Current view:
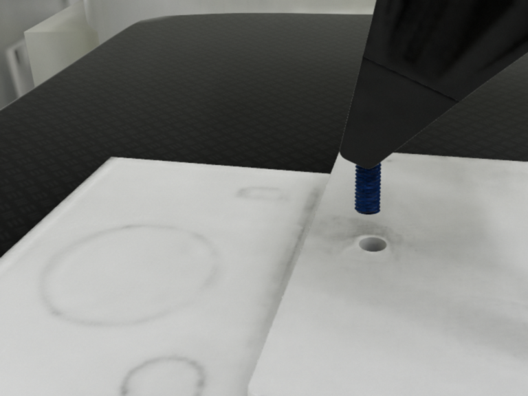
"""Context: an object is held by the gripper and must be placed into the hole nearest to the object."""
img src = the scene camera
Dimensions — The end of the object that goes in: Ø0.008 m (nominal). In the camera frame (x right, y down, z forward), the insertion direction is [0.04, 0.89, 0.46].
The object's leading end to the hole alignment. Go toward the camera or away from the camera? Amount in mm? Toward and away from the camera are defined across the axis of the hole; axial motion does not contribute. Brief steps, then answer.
Bottom at (367, 210), hole at (372, 243)
Gap along the axis ≈ 12.9 mm
Pushed straight in, it lands at (366, 244)
Its miss has a component of 0.8 px toward the camera
Scale that way ≈ 1.59 px/mm
Offset = 0.8 / 1.59 = 0.5 mm
So: Away, 0.5 mm

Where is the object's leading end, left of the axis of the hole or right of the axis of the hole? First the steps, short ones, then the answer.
Bottom at (367, 210), hole at (372, 243)
Gap along the axis ≈ 12.9 mm
Pushed straight in, it lands at (366, 244)
Its miss has a component of 6.6 px left
Scale that way ≈ 3.07 px/mm
Offset = 6.6 / 3.07 = 2.1 mm
So: Left

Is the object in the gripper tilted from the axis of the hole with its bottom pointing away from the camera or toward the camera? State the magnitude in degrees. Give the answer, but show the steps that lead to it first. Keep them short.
If it were straight, the object would be seen about 61° from end-on
It's seen about 68° from end-on
Its upper end leans 68 - 61 = 7° away from the camera, so its bottom points toward the camera
So: Toward, 7°

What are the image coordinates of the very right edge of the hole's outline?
(386, 244)

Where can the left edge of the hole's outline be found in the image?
(358, 243)

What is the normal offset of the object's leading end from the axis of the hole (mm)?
2.2 mm
